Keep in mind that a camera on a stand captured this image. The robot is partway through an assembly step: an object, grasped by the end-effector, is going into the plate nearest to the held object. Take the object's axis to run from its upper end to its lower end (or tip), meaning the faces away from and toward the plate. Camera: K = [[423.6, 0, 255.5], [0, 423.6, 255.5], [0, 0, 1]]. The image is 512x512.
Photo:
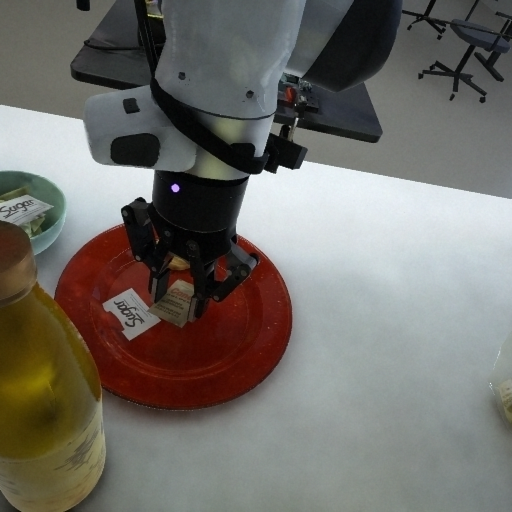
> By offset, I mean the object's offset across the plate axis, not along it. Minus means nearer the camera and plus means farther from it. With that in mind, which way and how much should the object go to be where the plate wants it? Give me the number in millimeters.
+22.4 mm

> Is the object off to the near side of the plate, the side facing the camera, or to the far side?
near

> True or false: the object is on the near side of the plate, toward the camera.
True

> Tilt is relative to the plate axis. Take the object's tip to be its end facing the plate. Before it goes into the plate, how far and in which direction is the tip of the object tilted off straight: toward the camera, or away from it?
8.0° toward the camera
